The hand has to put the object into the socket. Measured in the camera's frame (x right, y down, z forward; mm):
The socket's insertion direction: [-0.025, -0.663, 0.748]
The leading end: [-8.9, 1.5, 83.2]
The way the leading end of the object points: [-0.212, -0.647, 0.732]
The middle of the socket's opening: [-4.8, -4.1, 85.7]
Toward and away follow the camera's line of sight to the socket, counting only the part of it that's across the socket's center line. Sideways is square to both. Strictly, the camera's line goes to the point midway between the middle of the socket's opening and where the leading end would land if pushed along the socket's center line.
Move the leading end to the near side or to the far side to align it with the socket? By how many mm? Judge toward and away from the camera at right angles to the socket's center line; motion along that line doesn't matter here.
3 mm to the near side
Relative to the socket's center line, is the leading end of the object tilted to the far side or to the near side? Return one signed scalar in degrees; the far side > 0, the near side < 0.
1
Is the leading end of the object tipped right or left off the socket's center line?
Left
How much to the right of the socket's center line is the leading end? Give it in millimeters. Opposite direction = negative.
-4
